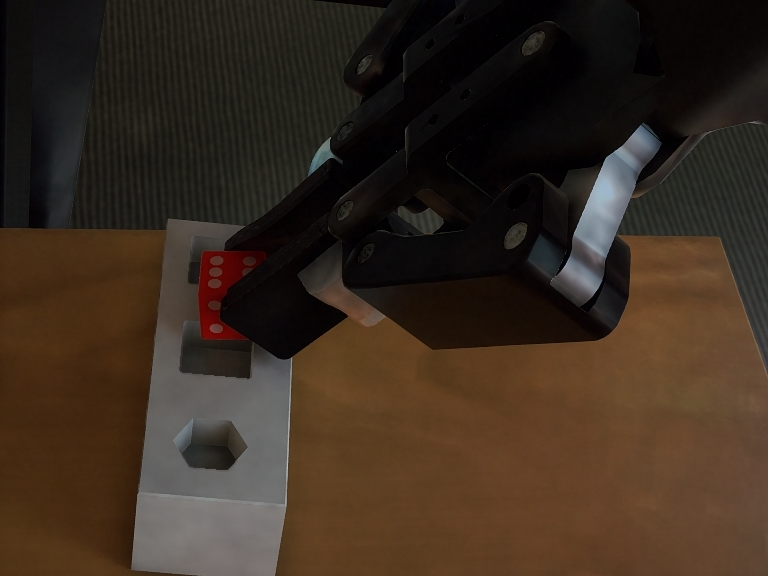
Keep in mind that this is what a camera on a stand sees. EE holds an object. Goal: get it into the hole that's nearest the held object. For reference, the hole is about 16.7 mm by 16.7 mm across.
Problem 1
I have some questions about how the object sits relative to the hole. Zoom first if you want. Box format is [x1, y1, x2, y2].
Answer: [150, 240, 360, 450]
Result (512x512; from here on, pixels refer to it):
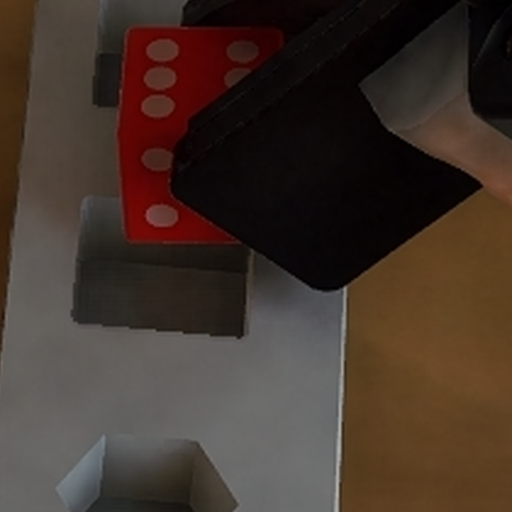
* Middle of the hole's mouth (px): (164, 265)
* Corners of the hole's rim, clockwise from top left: (82, 194), (256, 210), (248, 338), (70, 322)
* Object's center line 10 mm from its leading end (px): (202, 115)
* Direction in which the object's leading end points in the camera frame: [-0.01, 0.71, 0.70]
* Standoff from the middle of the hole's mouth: 4 mm
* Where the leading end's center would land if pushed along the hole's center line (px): (203, 216)
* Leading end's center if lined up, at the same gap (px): (167, 239)
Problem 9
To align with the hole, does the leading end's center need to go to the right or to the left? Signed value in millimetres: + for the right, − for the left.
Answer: -3
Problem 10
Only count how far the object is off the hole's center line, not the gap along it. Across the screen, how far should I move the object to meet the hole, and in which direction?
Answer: 3 mm to the left
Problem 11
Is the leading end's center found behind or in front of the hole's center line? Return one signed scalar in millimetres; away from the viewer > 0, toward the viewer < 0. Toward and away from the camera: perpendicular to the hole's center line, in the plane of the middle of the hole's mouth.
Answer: +7
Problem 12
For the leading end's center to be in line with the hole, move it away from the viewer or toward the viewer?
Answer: Toward
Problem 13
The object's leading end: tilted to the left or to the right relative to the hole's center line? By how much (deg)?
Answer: Right, 7°
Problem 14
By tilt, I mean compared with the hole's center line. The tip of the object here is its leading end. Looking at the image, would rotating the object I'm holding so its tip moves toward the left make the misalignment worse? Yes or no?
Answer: No
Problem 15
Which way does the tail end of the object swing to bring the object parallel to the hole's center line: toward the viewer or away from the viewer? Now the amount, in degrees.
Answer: 0°
